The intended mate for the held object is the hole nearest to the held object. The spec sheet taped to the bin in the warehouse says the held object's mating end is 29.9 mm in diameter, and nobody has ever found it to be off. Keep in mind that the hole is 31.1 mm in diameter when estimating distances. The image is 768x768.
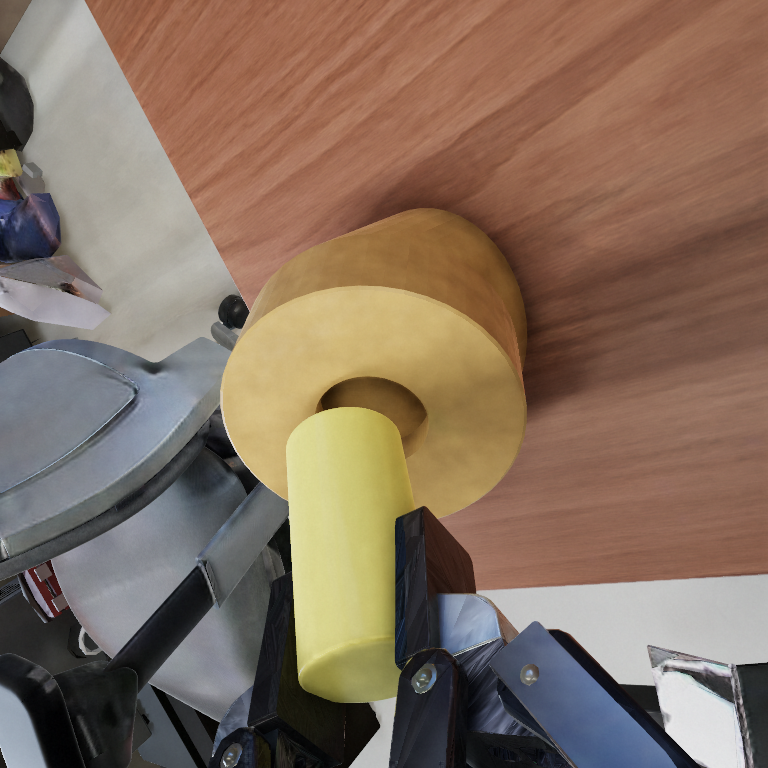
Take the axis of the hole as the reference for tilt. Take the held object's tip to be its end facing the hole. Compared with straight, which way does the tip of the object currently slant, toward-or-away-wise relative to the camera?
Toward the camera
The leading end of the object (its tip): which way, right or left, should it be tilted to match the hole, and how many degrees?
Right, 13.4°
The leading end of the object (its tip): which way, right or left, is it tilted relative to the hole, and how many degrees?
Left, 13.4°
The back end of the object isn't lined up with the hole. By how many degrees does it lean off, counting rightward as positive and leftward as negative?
+13.4°
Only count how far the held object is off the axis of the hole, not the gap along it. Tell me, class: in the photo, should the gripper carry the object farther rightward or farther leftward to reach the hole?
It should carry it farther rightward.
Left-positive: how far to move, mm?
-6 mm
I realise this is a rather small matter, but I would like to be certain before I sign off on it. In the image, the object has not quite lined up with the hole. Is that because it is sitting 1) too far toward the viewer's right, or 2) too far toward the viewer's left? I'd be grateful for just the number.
2
